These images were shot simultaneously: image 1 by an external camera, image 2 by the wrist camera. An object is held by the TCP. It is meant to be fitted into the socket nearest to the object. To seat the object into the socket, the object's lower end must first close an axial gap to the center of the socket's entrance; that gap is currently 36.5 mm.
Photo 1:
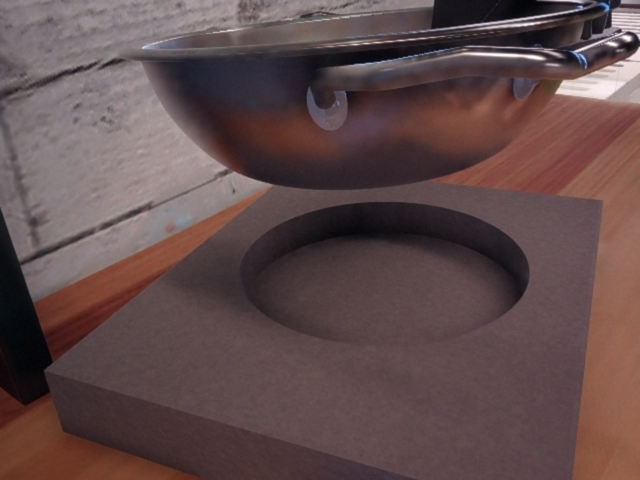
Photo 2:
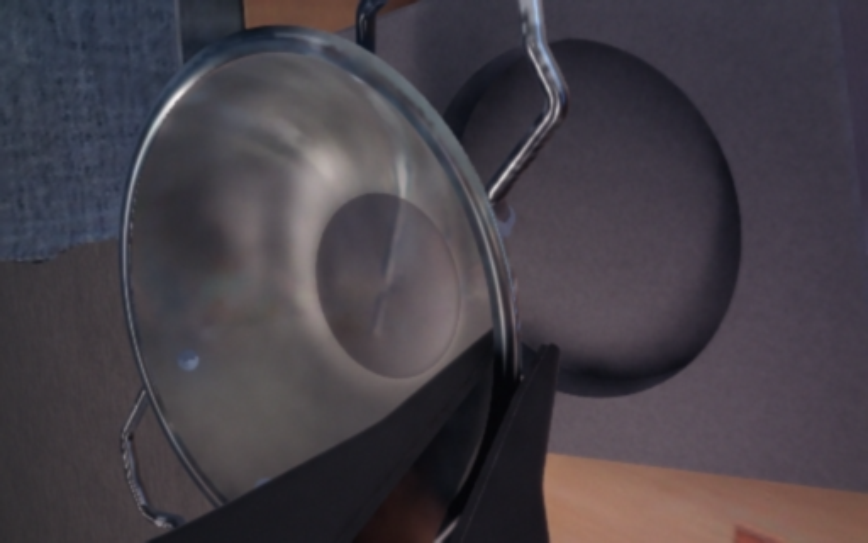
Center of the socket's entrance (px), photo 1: (381, 259)
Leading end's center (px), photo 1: (363, 161)
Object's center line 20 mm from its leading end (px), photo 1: (358, 70)
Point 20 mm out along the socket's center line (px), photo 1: (380, 193)
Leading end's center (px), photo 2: (385, 284)
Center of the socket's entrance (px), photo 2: (560, 226)
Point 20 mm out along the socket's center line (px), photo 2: (507, 246)
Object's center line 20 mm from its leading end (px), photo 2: (315, 304)
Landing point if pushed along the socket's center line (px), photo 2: (492, 245)
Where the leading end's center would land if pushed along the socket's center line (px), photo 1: (367, 297)
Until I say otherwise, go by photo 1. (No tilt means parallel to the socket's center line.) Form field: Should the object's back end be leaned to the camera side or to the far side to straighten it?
The back end should be leaned 6° to the camera side.
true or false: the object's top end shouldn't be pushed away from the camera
true
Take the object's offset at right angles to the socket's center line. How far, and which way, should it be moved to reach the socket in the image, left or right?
3.9 mm right
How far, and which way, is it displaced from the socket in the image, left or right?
3.9 mm left
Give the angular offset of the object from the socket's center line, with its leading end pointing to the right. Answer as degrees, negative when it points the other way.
+2
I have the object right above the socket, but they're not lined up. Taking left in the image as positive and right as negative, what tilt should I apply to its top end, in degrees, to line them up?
-2°
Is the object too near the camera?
Yes
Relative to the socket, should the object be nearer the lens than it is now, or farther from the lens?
Farther
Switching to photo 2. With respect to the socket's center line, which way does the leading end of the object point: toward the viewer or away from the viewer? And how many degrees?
5 degrees away
